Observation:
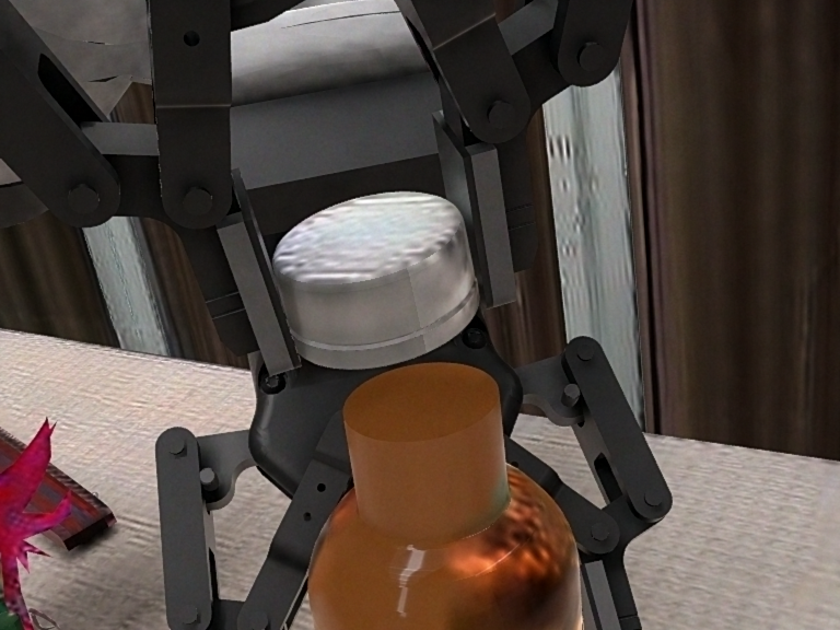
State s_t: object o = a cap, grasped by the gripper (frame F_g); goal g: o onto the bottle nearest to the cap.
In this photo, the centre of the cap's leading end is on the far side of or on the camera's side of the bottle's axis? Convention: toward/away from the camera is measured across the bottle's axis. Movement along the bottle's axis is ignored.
far side

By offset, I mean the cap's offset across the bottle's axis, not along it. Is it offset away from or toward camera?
Away

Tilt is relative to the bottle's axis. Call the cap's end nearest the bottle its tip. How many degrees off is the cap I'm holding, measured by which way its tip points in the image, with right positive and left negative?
4°

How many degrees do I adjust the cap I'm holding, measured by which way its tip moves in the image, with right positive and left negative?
-4°

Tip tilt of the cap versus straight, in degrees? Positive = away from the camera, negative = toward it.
+6°

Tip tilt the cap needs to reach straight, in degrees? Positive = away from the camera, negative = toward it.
-6°
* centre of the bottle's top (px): (420, 399)
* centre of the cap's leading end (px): (384, 313)
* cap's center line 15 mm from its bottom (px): (368, 251)
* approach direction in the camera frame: [0.14, 0.90, 0.41]
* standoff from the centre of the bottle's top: 2.00 cm
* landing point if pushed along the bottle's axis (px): (398, 396)
